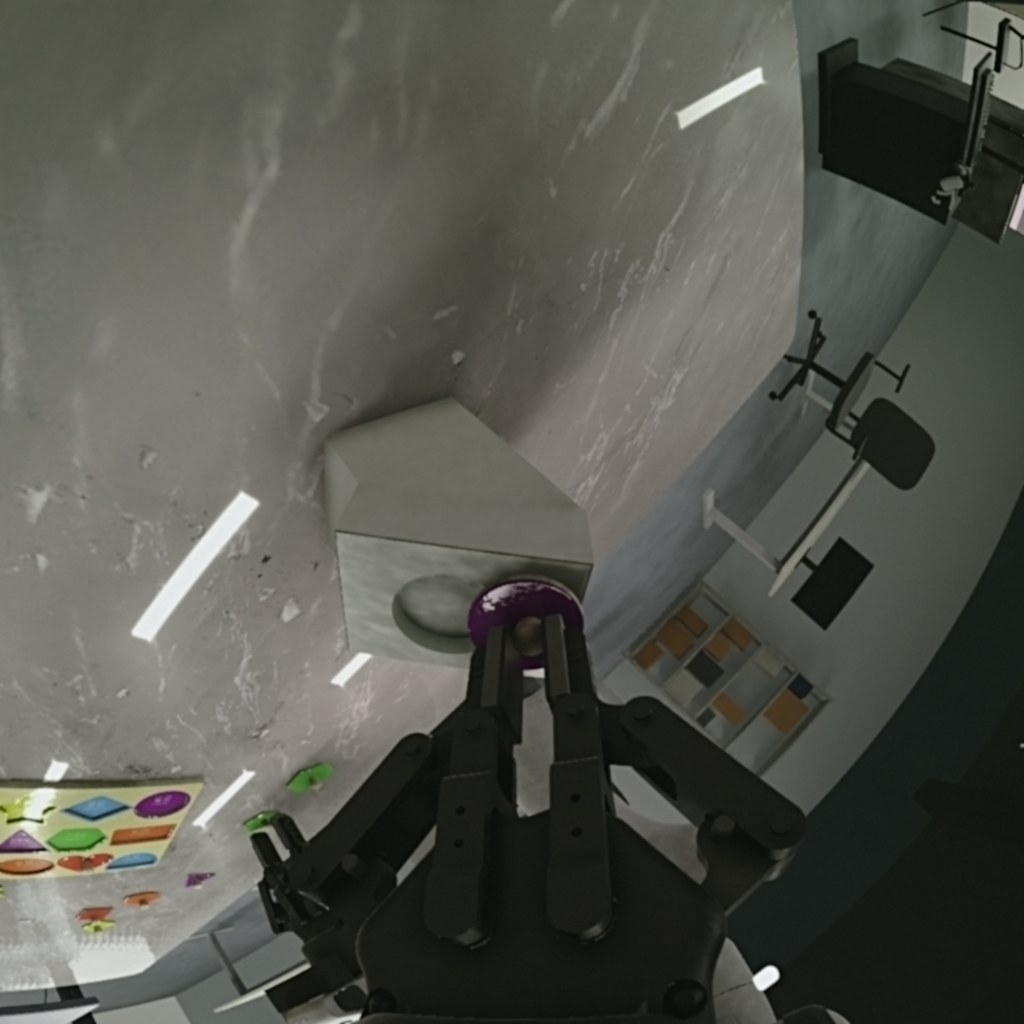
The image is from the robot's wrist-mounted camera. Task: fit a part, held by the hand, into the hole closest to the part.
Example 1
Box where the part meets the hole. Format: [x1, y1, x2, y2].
[320, 370, 810, 860]
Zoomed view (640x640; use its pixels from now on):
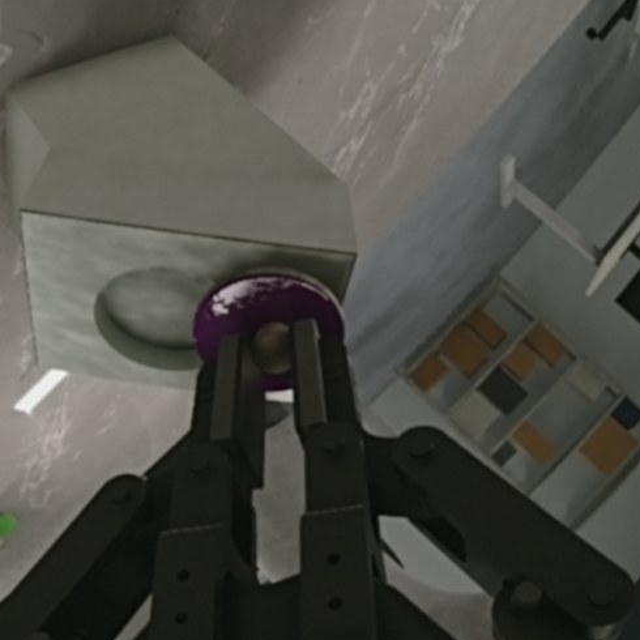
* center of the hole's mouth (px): (167, 322)
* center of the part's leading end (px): (268, 329)
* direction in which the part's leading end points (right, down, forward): [0.05, -0.42, 0.91]
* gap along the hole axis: 4 mm
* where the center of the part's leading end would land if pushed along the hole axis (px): (268, 320)
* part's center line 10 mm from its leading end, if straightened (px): (268, 356)

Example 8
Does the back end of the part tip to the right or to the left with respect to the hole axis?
left

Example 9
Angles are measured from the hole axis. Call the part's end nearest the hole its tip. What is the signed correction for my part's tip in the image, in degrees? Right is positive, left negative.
-1.7°

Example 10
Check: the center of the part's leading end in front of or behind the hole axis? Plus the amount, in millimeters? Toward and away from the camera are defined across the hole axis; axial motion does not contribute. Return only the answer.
in front, 5 mm

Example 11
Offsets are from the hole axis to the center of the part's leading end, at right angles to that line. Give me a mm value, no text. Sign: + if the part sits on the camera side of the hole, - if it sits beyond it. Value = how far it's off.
5

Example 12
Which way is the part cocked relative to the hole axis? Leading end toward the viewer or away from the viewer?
away

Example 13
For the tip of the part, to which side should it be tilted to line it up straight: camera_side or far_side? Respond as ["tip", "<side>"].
["tip", "camera_side"]
